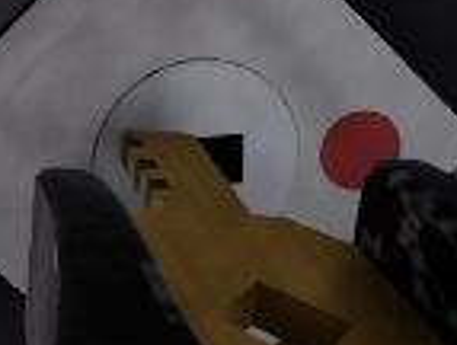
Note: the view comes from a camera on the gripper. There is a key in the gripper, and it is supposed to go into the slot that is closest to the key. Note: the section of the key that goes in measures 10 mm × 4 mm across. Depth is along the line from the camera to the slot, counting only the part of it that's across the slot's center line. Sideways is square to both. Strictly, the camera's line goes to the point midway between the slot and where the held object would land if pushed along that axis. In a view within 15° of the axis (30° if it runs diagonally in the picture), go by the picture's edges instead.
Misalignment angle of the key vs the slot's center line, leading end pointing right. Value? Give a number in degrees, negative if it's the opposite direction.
6
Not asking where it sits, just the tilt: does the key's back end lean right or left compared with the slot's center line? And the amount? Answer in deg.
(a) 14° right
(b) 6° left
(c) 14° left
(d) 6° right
b
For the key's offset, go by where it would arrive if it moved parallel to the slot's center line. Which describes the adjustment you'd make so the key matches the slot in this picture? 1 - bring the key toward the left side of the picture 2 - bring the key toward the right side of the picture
2
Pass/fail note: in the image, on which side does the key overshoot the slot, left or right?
Left
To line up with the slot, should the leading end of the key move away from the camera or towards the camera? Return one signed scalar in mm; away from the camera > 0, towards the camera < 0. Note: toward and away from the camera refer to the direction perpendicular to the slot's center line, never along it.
9
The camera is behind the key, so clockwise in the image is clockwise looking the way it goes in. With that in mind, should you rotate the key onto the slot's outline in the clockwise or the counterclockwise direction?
Rotate it in the counterclockwise direction.
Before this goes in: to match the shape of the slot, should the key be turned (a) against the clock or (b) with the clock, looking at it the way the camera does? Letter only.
a
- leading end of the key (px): [149, 136]
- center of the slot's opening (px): [196, 162]
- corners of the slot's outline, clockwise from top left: [154, 144], [239, 138], [238, 179], [154, 186]
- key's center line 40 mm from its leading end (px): [264, 318]
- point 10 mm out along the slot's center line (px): [231, 196]
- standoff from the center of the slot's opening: 2 mm
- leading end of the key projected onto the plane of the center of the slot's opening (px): [144, 131]
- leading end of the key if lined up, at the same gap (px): [202, 167]
